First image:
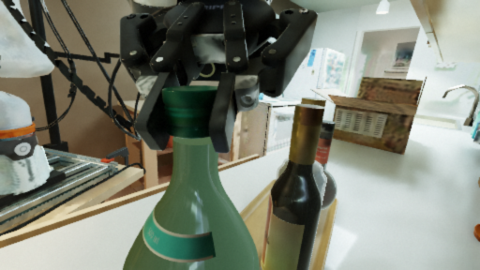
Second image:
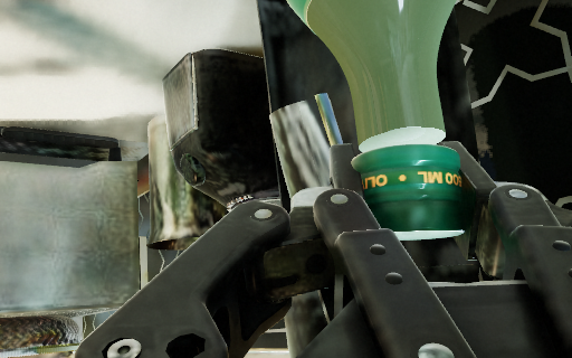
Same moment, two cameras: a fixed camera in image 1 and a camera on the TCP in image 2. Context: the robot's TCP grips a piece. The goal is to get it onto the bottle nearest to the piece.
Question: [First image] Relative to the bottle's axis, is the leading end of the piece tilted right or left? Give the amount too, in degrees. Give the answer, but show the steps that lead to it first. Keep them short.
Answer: Leading end at (196, 130)
20 mm back along its center line: (193, 93)
If it were straight, that would be at (196, 93)
The difference has a component of 3.0 px left
At about 1.95 px/mm, that's 3.0 / 1.95 = 1.5 mm
Its tail end leans asin(1.5 / 20) = 4° that way, so its leading end points right
=> right, 4°
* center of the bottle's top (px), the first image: (196, 137)
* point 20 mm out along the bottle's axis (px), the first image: (196, 102)
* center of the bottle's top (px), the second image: (401, 142)
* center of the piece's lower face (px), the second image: (403, 156)
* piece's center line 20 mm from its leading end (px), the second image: (408, 225)
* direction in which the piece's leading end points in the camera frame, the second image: [-0.02, -0.98, 0.20]
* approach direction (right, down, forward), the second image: [-0.09, -0.97, 0.24]
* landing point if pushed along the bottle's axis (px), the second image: (401, 142)
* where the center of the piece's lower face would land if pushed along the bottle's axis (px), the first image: (196, 138)
